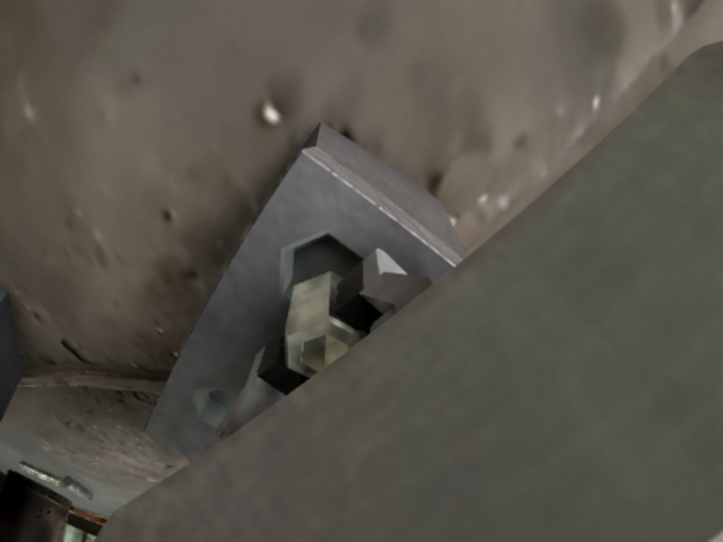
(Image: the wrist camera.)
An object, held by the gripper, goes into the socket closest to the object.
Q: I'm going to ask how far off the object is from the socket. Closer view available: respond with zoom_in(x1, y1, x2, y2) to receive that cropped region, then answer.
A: zoom_in(230, 200, 430, 400)
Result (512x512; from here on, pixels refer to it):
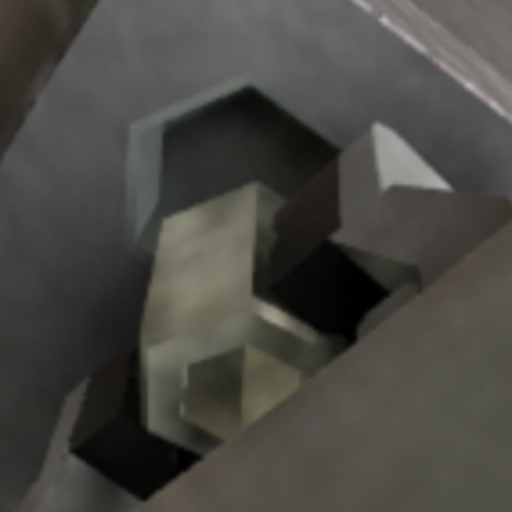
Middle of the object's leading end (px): [249, 269]
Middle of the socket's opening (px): [238, 201]
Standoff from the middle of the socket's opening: 3 mm
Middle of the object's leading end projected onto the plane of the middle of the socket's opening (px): [252, 258]
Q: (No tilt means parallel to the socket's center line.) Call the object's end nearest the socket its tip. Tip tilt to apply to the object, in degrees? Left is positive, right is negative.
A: -7.5°
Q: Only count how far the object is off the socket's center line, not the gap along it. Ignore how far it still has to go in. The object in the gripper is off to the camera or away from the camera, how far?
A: Away from the camera, 7 mm.
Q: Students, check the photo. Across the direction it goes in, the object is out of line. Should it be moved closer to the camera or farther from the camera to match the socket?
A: Closer
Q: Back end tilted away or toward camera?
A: away
